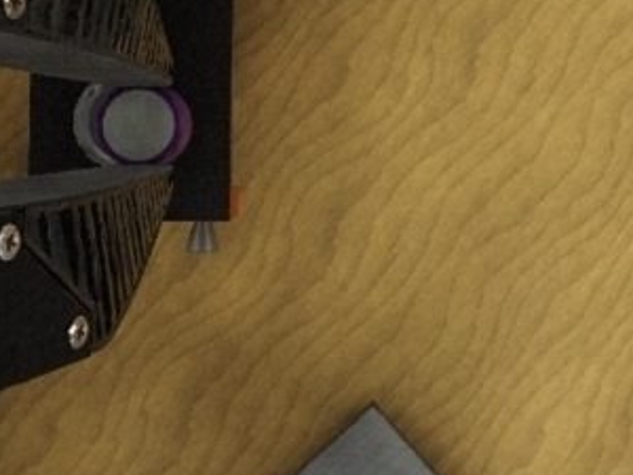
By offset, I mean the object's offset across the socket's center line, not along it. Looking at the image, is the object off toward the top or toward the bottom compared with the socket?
It's off toward the bottom of the image.
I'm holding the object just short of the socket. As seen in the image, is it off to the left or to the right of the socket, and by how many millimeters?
To the right, 10.1 mm
